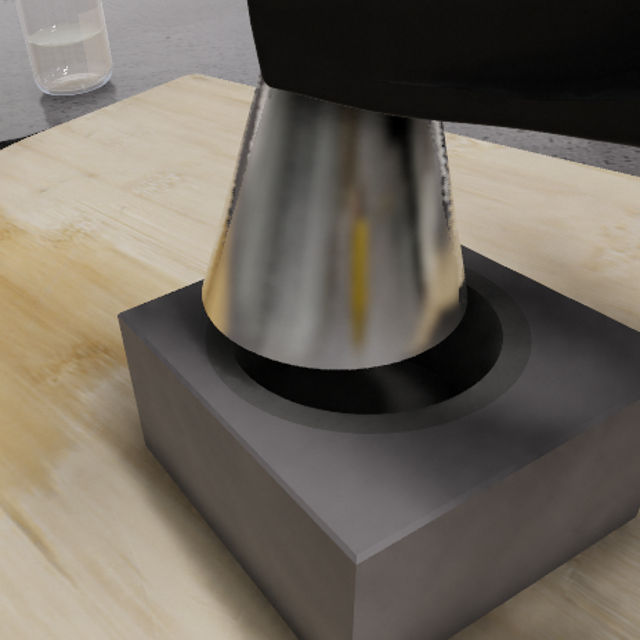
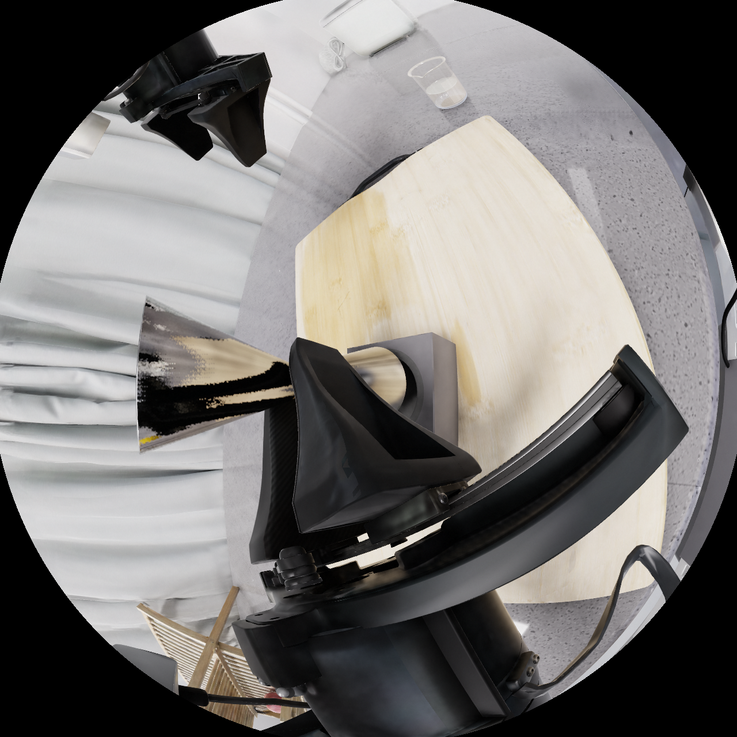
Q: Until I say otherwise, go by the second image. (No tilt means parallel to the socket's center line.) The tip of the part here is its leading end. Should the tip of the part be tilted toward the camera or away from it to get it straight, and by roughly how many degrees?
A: Toward the camera, 2°
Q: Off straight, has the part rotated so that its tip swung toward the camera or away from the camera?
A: Away from the camera
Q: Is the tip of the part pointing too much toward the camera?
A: No
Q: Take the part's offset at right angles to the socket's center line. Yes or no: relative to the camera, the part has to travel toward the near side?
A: Yes
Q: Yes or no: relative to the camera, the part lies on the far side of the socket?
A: Yes
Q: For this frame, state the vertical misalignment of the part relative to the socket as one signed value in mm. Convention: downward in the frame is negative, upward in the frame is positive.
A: +4.6 mm
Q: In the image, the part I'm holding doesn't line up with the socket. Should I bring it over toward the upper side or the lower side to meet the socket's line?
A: lower
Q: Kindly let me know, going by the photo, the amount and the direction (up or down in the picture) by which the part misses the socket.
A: Up, 4.6 mm
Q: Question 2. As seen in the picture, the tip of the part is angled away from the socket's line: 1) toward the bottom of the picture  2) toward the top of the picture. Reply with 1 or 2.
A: 2
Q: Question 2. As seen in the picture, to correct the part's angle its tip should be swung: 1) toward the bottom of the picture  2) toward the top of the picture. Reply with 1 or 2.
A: 1
